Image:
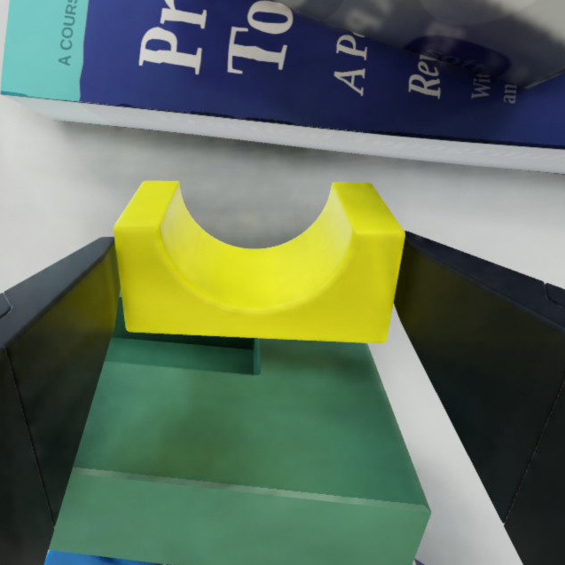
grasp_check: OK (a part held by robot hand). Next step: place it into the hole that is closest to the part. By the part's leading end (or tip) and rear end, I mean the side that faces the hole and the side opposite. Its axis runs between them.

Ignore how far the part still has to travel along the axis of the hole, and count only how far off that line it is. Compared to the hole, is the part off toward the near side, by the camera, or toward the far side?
Toward the near side, 13.1 mm.
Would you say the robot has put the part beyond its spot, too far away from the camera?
No
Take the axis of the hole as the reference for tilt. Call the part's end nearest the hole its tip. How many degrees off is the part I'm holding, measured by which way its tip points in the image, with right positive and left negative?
4°
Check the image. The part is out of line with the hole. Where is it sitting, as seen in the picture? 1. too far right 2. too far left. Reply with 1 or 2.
1
